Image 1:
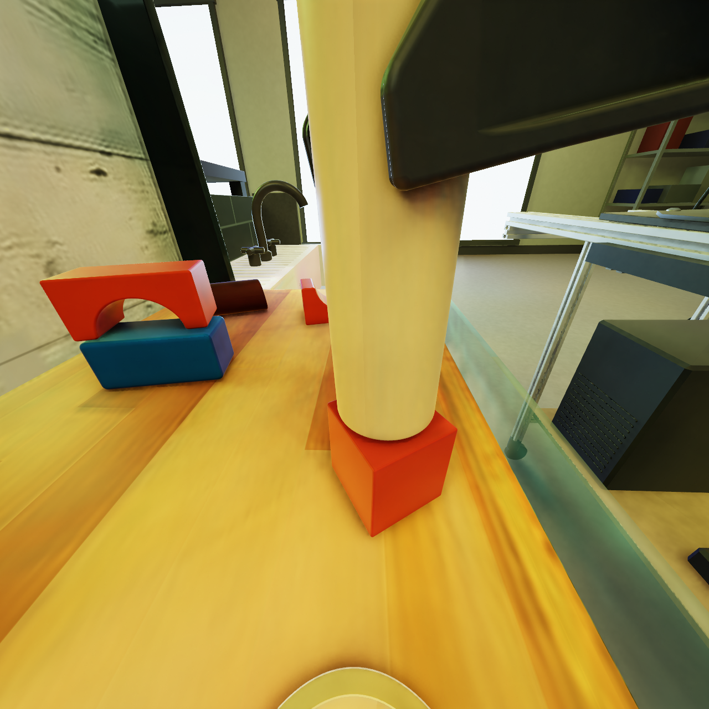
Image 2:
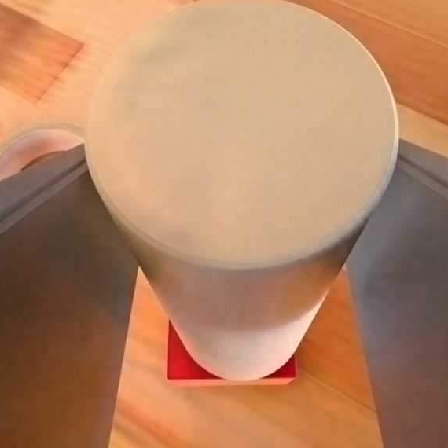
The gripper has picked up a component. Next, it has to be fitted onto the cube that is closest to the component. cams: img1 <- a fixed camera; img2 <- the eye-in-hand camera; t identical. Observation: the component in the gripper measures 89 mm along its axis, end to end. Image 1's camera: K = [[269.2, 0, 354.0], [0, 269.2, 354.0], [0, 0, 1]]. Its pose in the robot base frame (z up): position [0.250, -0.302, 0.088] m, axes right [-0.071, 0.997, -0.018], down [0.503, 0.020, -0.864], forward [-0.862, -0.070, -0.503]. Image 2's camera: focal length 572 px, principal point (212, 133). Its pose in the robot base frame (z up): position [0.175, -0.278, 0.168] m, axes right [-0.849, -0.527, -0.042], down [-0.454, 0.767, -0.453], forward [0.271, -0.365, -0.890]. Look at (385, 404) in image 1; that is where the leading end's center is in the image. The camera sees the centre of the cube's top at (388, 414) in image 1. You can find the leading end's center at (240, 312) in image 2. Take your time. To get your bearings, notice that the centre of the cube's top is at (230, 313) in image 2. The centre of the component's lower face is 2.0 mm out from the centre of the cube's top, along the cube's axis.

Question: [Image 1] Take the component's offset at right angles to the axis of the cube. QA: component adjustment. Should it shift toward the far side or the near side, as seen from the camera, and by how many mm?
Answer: Near side, 2.0 mm
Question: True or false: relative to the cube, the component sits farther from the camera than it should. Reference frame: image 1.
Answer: True
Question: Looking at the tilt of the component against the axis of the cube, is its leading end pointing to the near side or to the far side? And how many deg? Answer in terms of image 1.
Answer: Far side, 1°
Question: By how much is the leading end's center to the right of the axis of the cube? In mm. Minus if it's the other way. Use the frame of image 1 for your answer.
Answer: -1.1
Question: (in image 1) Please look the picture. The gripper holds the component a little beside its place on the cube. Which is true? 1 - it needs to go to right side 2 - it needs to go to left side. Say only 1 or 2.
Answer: 1
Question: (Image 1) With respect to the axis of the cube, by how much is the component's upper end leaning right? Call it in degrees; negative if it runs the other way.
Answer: -1
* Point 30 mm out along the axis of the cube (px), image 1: (394, 321)
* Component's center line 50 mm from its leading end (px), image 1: (388, 221)
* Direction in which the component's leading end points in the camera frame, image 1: [0.04, 0.86, 0.52]
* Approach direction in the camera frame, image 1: [0.02, 0.86, 0.50]
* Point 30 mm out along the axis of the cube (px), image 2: (228, 284)
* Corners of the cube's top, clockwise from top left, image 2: (169, 254), (288, 251), (298, 378), (166, 380)
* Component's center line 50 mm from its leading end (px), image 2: (239, 244)
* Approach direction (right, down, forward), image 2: [0.04, 0.45, 0.89]
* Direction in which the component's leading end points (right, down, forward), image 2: [0.04, 0.48, 0.88]
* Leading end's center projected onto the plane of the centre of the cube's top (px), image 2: (240, 314)
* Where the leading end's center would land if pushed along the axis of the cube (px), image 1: (384, 409)
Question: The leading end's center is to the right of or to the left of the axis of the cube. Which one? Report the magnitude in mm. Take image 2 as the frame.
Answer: Right, 2.3 mm
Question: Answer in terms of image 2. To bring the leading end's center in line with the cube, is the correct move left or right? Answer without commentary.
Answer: Left
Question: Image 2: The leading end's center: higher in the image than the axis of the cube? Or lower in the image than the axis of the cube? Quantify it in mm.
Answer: Lower, 0.2 mm
